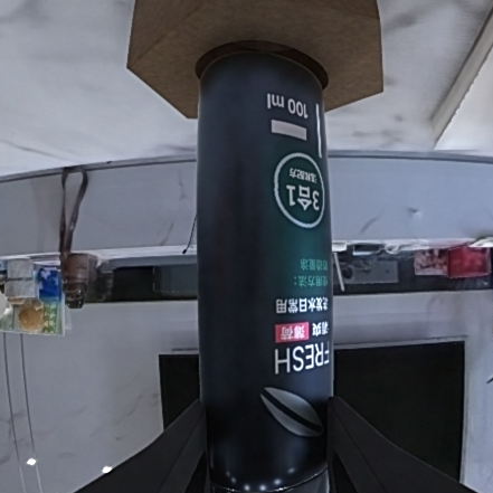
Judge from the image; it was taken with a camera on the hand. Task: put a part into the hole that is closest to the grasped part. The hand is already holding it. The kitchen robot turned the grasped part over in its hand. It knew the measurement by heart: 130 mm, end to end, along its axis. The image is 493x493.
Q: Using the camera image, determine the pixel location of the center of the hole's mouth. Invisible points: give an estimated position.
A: (264, 76)
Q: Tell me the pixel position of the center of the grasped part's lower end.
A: (263, 75)
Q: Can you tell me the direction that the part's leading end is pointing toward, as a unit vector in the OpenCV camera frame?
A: [-0.02, -1.00, 0.01]
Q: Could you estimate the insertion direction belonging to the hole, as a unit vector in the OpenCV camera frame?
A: [-0.04, -1.00, 0.03]
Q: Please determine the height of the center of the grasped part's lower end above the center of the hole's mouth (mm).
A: 2 mm
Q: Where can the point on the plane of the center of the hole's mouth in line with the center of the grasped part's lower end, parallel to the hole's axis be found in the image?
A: (262, 70)
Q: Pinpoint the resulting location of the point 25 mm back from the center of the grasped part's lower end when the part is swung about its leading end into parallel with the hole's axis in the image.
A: (265, 153)
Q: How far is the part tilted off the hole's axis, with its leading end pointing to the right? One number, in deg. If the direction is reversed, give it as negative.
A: 1
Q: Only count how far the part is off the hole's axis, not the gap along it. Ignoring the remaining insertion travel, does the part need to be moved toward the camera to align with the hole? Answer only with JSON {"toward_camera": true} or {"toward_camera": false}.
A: {"toward_camera": false}
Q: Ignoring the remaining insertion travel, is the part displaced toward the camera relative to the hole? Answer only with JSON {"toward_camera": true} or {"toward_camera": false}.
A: {"toward_camera": true}
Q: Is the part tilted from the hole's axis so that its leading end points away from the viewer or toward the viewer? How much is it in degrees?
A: toward, 1°
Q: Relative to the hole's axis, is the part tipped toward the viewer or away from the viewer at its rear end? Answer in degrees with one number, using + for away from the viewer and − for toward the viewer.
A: 1
